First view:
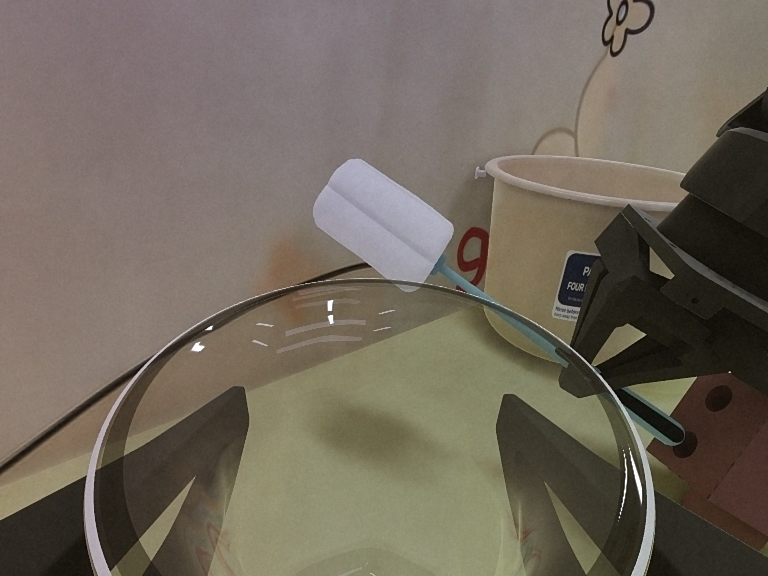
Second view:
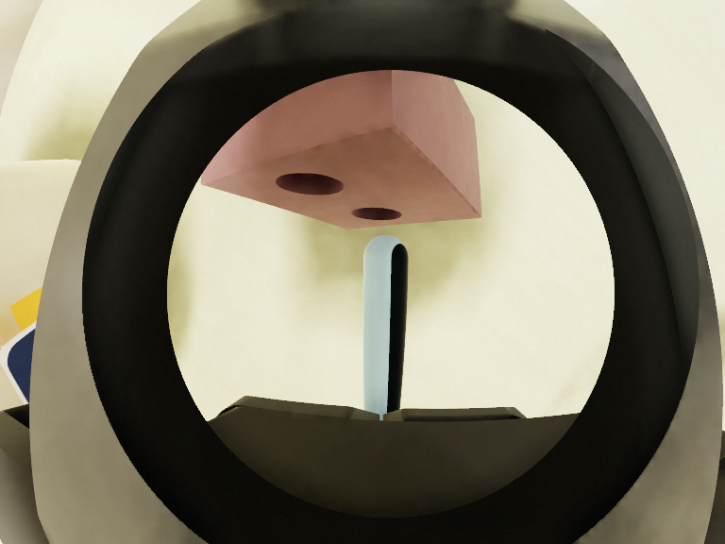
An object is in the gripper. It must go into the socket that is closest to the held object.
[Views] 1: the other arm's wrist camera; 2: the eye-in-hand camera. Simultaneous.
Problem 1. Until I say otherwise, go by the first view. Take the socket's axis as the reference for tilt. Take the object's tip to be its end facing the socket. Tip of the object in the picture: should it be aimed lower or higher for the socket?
higher

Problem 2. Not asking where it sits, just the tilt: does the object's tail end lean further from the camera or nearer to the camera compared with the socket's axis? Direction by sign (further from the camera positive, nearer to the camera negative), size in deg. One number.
-2

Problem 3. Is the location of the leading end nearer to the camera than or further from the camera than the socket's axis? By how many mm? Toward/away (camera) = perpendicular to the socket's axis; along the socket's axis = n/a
Nearer, 4.4 mm
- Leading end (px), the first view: (679, 439)
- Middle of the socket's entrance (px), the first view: (684, 444)
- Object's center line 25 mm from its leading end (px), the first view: (645, 415)
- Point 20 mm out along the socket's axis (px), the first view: (655, 427)
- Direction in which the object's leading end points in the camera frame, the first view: [0.81, 0.58, 0.00]
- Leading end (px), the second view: (386, 236)
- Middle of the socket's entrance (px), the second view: (376, 214)
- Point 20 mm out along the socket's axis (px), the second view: (375, 275)
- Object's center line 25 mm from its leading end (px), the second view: (383, 315)
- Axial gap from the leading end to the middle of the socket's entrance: 7.8 mm
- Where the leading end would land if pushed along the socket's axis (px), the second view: (386, 212)
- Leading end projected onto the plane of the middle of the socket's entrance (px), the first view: (691, 446)

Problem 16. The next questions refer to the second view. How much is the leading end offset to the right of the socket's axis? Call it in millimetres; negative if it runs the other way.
3.2

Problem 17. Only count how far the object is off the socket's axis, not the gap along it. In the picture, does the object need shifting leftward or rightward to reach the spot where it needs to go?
It needs shifting leftward.
